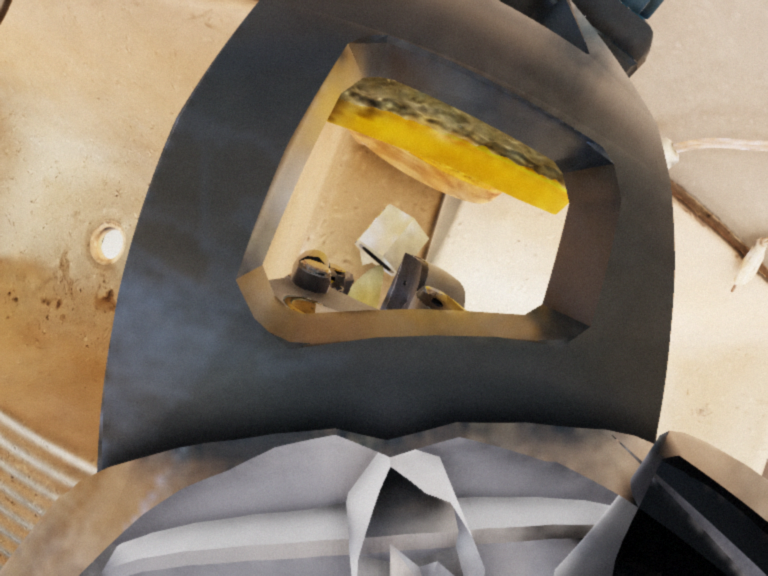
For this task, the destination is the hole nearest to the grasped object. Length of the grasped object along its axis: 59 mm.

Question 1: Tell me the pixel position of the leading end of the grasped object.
(381, 265)
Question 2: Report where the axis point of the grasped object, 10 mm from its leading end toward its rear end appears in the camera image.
(371, 282)
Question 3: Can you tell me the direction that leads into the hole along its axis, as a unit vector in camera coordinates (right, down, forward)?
[0.62, -0.77, 0.16]
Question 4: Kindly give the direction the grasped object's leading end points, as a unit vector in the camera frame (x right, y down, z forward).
[0.46, -0.83, 0.32]
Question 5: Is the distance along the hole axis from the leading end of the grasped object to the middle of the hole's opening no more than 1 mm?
yes
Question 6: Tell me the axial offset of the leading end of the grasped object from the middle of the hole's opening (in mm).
0.4 mm
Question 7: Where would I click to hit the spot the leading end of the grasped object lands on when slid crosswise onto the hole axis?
(375, 259)
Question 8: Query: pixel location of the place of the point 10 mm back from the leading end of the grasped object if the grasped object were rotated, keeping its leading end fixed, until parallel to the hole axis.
(368, 280)
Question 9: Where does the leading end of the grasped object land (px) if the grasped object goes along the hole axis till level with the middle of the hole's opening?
(381, 264)
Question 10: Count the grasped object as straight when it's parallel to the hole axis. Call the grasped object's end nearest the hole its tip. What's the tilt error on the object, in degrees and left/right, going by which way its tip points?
8.9° left
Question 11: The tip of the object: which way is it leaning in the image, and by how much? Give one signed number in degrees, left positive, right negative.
8.9°
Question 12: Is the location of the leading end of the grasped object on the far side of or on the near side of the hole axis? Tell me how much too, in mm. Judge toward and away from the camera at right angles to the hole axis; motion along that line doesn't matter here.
Hard to tell from this view: somewhere between 6.0 mm to the near side and 5.0 mm to the far side. I'd look again from closer, or from another side.
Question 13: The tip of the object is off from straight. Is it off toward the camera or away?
away
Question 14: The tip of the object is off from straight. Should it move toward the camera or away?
toward
